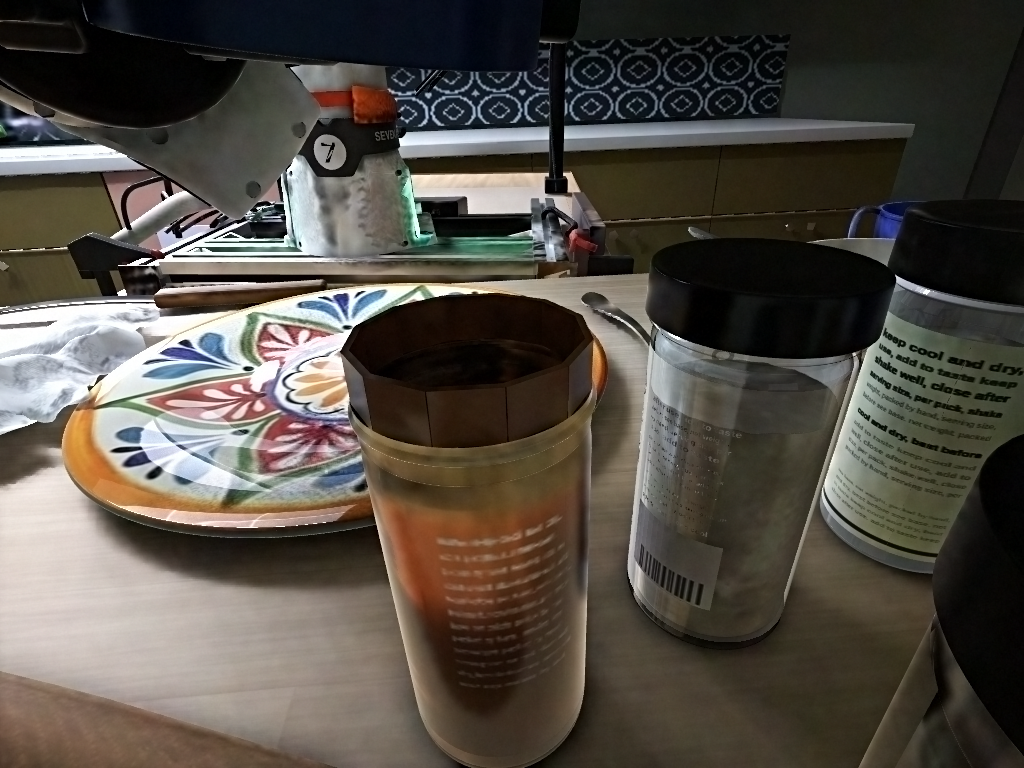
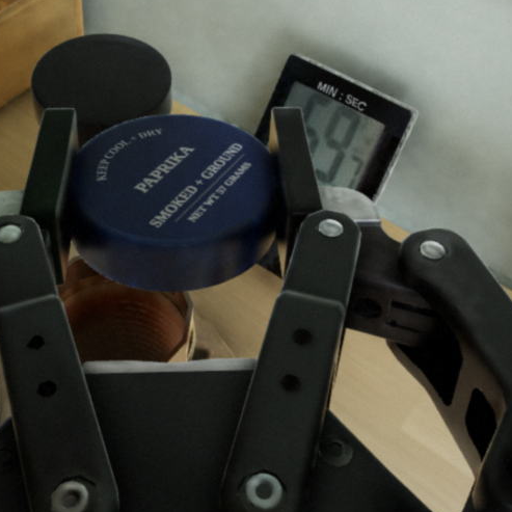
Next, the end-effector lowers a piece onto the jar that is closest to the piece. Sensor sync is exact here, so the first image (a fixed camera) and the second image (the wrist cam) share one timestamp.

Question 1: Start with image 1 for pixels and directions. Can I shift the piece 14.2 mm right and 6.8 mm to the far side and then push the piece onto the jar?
Not yet. Swing the piece's top 6 degrees left and 8 degrees to the far side, pivoting on its lower end. Then make that move, and guide it straight on.
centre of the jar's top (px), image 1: (468, 332)
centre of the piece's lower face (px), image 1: (336, 44)
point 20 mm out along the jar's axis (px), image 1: (459, 216)
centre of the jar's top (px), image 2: (113, 311)
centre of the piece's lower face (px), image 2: (173, 216)
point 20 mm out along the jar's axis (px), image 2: (111, 266)
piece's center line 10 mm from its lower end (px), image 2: (173, 183)
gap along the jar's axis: 42.8 mm
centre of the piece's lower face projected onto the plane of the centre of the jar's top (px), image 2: (170, 317)
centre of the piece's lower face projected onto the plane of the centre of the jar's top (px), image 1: (386, 356)
